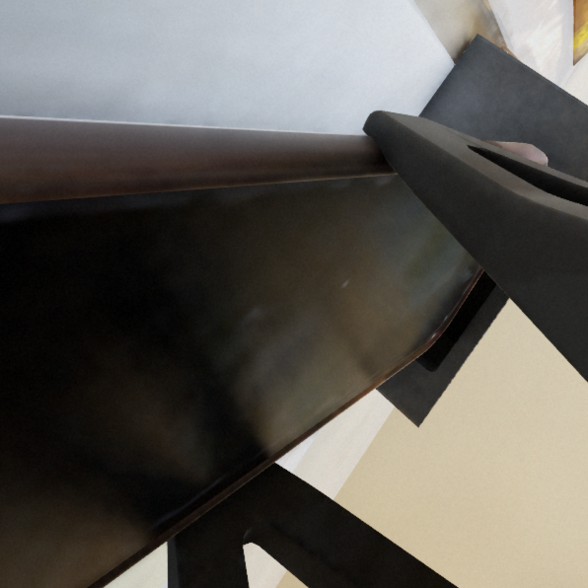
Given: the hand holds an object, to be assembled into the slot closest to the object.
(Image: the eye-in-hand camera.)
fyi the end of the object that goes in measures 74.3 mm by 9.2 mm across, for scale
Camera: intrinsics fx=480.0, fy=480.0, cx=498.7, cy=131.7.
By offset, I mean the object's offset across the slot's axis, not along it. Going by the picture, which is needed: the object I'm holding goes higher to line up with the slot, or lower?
lower
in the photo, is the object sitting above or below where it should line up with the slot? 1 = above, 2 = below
1
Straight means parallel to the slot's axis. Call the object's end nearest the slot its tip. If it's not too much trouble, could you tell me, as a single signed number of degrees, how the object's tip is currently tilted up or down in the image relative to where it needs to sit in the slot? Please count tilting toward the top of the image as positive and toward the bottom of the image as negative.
+6°
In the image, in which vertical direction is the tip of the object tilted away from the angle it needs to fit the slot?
Up
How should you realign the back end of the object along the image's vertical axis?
Tilt it up
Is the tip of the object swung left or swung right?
It's swung right.
